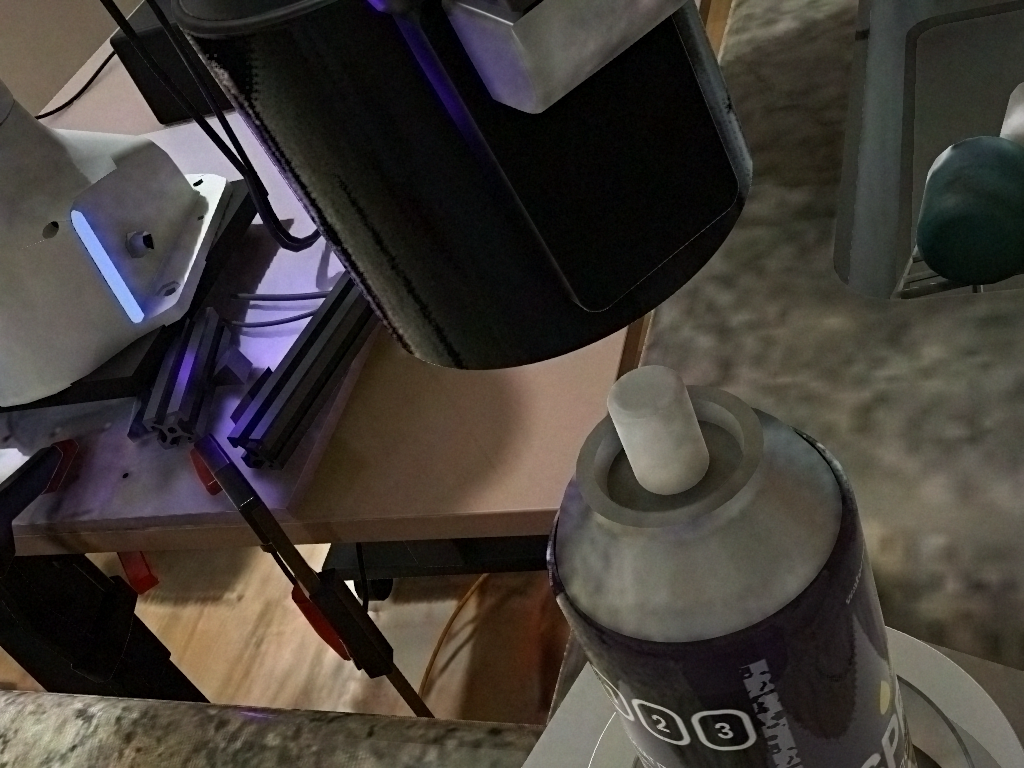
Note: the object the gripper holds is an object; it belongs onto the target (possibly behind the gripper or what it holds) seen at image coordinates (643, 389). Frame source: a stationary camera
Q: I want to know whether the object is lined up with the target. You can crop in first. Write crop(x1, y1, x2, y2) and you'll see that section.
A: crop(270, 0, 830, 560)
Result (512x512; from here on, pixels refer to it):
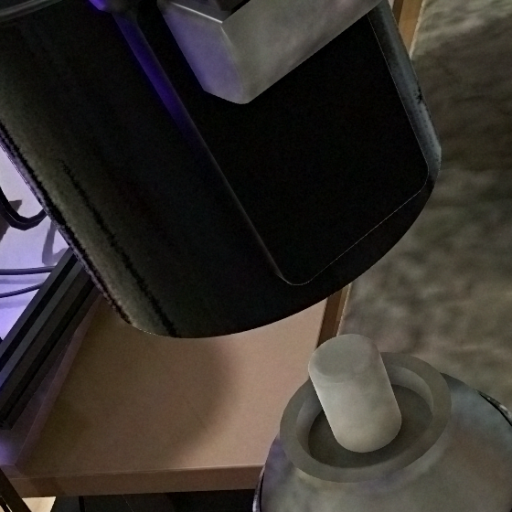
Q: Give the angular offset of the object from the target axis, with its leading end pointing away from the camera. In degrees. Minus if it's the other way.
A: 1
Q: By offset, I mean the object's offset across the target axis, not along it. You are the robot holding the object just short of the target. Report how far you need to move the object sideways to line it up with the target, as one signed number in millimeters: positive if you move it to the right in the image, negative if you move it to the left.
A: +3 mm
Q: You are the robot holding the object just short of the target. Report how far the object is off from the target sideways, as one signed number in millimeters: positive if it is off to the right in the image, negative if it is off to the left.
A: -3 mm
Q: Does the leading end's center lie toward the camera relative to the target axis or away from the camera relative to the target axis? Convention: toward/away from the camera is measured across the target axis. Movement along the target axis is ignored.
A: toward
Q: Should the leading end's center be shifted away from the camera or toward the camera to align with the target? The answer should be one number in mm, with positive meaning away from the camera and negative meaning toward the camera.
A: 1
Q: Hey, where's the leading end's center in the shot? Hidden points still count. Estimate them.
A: (261, 203)
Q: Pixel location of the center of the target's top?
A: (341, 355)
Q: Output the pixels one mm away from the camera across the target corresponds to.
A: 4.0
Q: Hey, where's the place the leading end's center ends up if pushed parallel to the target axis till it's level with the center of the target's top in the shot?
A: (326, 366)
